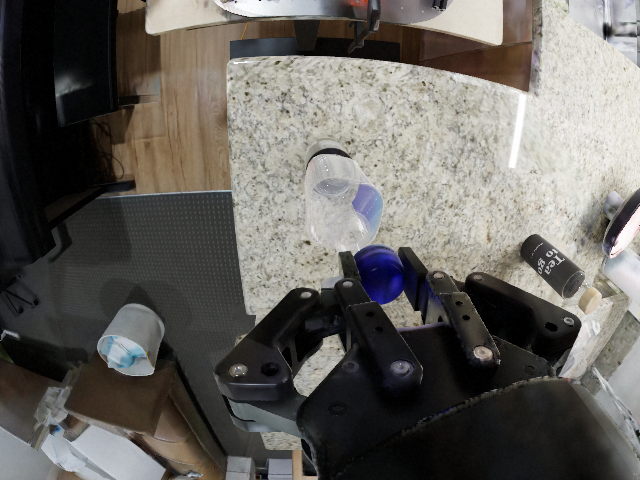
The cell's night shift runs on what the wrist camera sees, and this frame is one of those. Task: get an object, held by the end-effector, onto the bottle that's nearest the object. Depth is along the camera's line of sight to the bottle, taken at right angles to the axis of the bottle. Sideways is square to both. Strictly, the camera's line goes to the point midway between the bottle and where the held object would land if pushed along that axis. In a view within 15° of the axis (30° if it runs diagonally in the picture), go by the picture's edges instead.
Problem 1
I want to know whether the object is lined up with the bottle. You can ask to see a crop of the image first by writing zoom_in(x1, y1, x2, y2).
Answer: zoom_in(300, 210, 420, 330)
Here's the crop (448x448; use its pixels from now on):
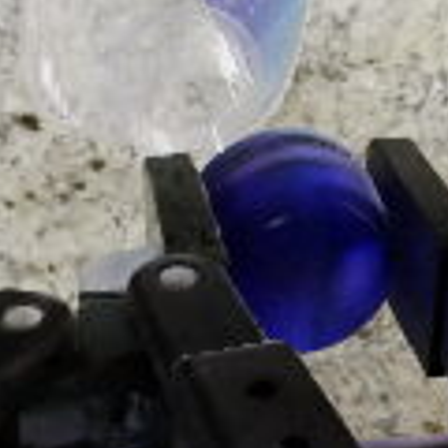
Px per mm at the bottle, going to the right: 5.4
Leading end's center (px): [278, 212]
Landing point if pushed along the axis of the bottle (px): [237, 107]
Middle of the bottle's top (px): [199, 127]

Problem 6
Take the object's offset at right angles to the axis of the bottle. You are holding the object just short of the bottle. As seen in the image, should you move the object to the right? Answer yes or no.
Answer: No

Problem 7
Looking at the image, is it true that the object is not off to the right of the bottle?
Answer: No
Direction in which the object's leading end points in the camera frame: [-0.05, -0.46, 0.89]
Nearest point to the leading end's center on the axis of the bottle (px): [233, 234]
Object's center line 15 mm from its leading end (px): [299, 267]
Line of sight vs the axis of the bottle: 30°
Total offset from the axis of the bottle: 7.9 mm
